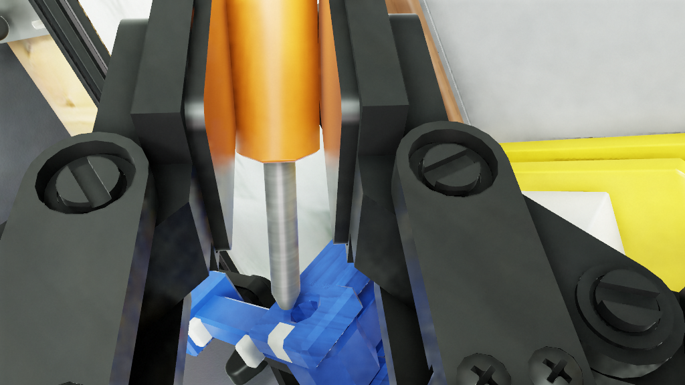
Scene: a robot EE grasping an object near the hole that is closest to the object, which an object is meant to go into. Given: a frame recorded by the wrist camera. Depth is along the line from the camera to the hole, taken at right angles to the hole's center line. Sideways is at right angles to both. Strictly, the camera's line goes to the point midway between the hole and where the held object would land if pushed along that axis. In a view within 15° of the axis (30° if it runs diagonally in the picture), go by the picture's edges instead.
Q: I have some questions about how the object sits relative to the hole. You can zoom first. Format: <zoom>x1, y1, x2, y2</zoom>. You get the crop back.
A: <zoom>120, 155, 350, 385</zoom>
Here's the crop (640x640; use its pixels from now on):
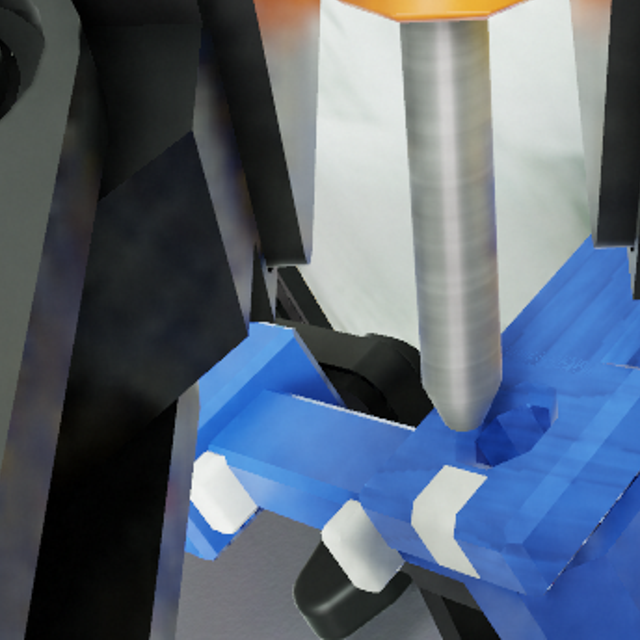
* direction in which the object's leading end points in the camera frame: [0.00, 0.91, 0.42]

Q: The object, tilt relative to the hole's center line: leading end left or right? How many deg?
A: 23° left

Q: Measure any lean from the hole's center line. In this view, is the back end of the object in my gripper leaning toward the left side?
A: No
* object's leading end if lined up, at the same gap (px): (485, 391)
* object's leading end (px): (464, 422)
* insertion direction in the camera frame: [0.40, 0.80, 0.44]
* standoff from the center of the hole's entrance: 3.6 mm
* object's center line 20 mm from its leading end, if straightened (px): (337, 219)
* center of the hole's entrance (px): (506, 425)

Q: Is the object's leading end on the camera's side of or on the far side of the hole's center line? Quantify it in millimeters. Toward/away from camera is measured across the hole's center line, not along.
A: 2.0 mm to the camera's side

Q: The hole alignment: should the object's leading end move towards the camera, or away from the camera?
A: away
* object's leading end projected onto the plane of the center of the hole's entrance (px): (485, 456)
